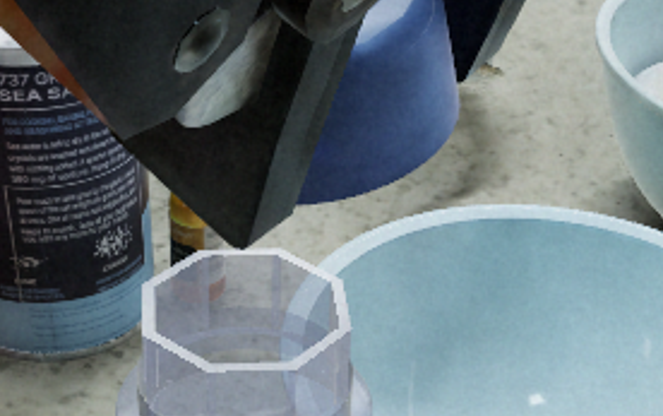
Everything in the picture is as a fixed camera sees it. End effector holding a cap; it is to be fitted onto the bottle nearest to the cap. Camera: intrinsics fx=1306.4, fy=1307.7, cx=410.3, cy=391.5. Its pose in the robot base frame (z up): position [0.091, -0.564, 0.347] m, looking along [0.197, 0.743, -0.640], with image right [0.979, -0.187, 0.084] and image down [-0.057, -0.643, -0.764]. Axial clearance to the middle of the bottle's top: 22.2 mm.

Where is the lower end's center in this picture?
x=322, y=122
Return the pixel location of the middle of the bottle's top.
x=245, y=306
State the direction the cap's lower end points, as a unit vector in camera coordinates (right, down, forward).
[0.13, 0.70, 0.70]
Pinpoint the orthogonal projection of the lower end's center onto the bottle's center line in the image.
x=246, y=145
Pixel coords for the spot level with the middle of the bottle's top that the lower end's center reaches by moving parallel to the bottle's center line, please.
x=315, y=280
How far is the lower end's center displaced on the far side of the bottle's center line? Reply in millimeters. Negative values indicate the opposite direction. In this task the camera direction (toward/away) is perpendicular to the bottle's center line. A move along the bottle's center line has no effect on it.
6
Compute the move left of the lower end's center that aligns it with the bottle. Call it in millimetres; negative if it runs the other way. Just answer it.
9
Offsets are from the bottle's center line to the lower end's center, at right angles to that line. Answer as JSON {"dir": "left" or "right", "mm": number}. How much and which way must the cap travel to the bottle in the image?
{"dir": "left", "mm": 9}
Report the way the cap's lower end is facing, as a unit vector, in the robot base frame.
[0.23, 0.04, -0.97]
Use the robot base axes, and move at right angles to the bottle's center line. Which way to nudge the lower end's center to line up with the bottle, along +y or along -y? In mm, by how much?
-y, 5 mm
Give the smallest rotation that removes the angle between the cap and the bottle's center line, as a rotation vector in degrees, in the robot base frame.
[-2, 13, 0]
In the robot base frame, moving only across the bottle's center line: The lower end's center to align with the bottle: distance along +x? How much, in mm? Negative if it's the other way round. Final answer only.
-9
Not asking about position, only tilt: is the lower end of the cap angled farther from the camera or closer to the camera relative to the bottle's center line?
farther
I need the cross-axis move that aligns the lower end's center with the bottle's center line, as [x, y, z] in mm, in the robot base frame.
[-9.2, -4.9, 0.0]
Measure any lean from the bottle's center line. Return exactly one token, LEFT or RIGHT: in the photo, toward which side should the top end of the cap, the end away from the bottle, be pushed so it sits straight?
RIGHT
